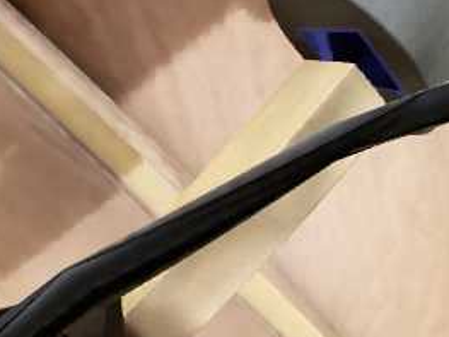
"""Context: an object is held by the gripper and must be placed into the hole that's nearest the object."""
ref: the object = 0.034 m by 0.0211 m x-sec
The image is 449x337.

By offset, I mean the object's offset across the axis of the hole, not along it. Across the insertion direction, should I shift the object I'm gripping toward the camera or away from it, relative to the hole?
I should shift it toward the camera.

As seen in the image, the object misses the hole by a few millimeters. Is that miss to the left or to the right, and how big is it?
To the right, 5.1 mm

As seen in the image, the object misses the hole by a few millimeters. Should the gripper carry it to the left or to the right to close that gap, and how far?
To the left, 5.1 mm

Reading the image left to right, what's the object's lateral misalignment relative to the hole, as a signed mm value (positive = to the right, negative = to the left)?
+5.1 mm
